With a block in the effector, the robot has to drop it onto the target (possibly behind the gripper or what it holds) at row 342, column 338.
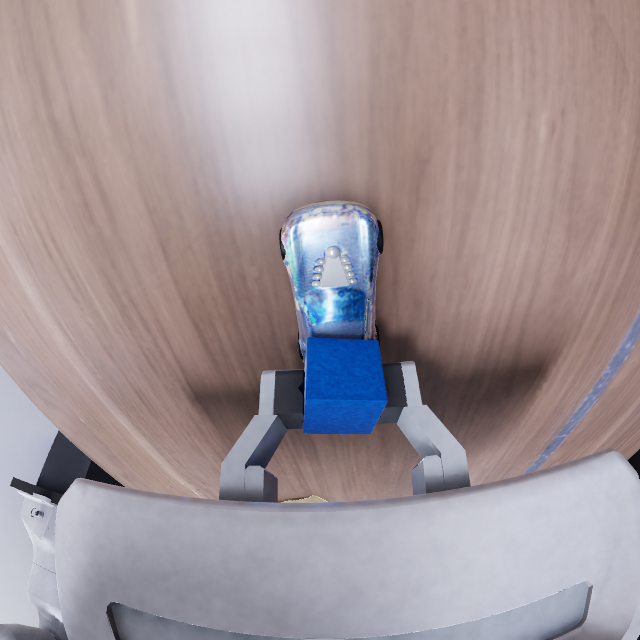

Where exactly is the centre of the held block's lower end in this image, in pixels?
(338, 359)
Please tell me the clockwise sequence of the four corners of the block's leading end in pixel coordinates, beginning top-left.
(307, 336), (378, 339), (365, 379), (303, 376)
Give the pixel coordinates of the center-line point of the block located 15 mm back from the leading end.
(340, 394)
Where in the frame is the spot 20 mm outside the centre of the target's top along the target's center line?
(340, 386)
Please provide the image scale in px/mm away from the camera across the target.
2.0
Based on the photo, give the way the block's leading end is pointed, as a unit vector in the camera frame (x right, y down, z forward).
[-0.01, -0.72, 0.69]
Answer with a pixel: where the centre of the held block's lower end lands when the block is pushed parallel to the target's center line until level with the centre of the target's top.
(338, 355)
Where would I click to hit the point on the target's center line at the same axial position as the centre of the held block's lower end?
(338, 346)
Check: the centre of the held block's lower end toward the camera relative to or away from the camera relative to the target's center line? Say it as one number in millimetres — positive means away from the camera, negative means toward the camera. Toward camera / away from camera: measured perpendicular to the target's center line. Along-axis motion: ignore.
6.8
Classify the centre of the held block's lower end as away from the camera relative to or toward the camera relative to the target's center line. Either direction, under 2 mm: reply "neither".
Away
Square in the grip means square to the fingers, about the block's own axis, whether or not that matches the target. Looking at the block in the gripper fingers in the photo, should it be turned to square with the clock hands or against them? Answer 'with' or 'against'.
against
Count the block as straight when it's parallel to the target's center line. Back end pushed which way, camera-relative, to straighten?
Toward the camera.
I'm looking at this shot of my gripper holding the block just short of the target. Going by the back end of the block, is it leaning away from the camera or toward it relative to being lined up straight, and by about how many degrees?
Away from the camera, 5.8°
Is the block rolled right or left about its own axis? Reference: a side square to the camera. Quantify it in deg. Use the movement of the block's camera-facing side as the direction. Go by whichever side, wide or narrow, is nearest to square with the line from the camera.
9.4° right
